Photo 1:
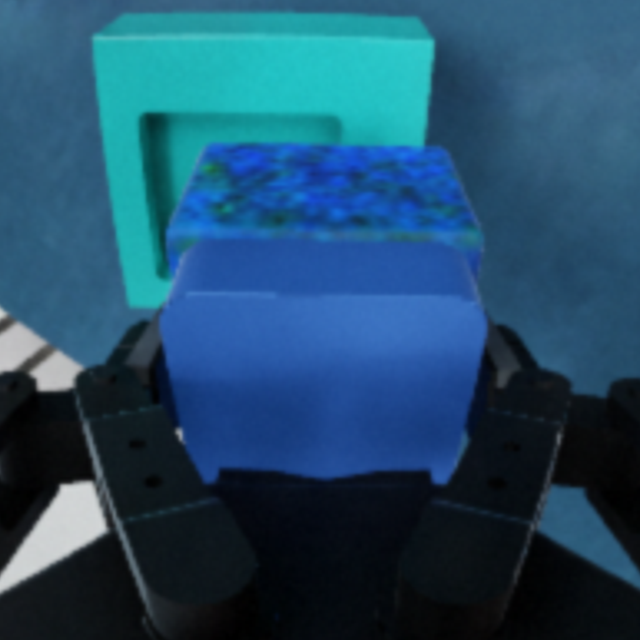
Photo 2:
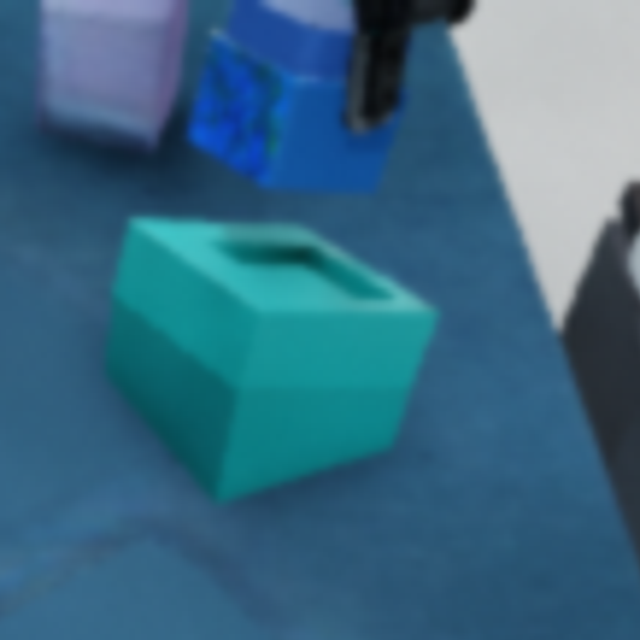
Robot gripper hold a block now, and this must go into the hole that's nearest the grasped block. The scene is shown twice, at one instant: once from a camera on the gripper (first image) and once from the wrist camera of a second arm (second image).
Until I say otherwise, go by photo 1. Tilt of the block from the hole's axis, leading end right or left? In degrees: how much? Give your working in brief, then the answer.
Leading end at (323, 251)
50 mm back along its center line: (322, 377)
If it were straight, that would be at (325, 379)
The difference has a component of 3.5 px left
At about 4.68 px/mm, that's 3.5 / 4.68 = 0.7 mm
Its rear end leans asin(0.7 / 50) = 1° that way, so its leading end points right
Answer: 1 degree right

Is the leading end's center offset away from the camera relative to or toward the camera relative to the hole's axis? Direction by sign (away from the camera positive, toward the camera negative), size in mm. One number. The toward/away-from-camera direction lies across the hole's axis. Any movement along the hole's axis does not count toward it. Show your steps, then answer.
Photo 1: leading end at (323, 251), hole at (240, 204)
Photo 2: leading end at (280, 165), hole at (301, 270)
Let g be the gap along the axis, d the offset away from photo 1's camera, and s the offset to the right in photo 1
s ≈ 26.5 mm
In photo 1 it looks 7.7 mm out along the axis: 0.5 g + 0.86 d - 0.11 s = 7.7
In photo 2 it looks 38.8 mm out along the axis: 0.97 g + 0.16 d + 0.21 s = 38.8
Solving: g = 35.6 mm, d = -8.4 mm
Answer: -8.4
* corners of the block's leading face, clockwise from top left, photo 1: (200, 142), (450, 146), (425, 339), (218, 336)
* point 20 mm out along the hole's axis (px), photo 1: (233, 236)
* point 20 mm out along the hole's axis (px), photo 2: (315, 224)
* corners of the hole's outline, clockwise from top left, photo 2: (204, 241), (312, 244), (399, 299), (289, 298)
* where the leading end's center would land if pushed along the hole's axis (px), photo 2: (257, 247)
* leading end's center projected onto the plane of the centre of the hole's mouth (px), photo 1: (322, 190)

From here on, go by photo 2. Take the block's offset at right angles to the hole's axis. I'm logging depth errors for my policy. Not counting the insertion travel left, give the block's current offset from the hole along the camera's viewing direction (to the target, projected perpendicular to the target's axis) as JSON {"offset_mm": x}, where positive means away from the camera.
{"offset_mm": 16.3}

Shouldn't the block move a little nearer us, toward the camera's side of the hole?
Yes
